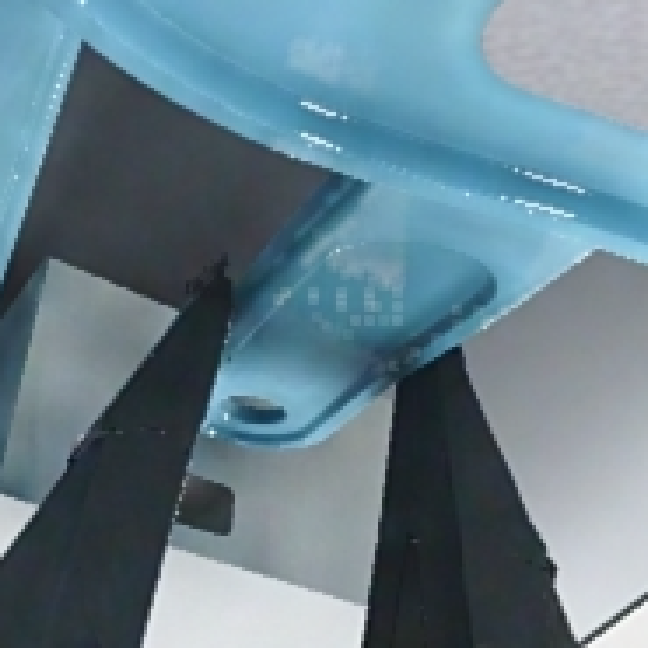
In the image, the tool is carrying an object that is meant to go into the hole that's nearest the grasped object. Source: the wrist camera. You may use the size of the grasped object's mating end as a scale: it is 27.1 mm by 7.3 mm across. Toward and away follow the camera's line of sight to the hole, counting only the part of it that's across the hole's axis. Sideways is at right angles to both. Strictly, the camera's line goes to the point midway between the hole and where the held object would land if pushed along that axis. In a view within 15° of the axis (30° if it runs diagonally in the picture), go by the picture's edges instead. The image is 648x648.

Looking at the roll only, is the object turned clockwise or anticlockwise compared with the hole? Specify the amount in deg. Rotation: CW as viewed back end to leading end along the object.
clockwise, 1°
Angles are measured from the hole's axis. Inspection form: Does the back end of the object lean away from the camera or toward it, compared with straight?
The back end leans 18° toward the camera.
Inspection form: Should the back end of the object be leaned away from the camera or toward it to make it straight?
The back end should be leaned 18° away from the camera.
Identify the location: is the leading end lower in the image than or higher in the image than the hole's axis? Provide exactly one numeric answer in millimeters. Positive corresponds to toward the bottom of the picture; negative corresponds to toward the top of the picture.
0
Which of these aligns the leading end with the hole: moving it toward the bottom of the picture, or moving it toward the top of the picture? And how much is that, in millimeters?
0 mm
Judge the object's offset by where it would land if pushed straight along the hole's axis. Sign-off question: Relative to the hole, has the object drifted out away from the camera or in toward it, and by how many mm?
Out away from the camera, 18 mm
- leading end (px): (226, 425)
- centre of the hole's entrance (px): (154, 488)
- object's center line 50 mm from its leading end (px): (348, 316)
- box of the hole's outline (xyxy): [63, 432, 235, 541]
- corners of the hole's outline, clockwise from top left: (73, 432), (235, 488), (232, 541), (63, 487)
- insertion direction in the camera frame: [-0.55, 0.51, 0.66]
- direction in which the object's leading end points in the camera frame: [-0.35, 0.37, 0.86]
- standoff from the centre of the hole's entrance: 2 mm
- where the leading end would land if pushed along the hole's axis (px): (219, 431)
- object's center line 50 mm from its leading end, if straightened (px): (415, 264)
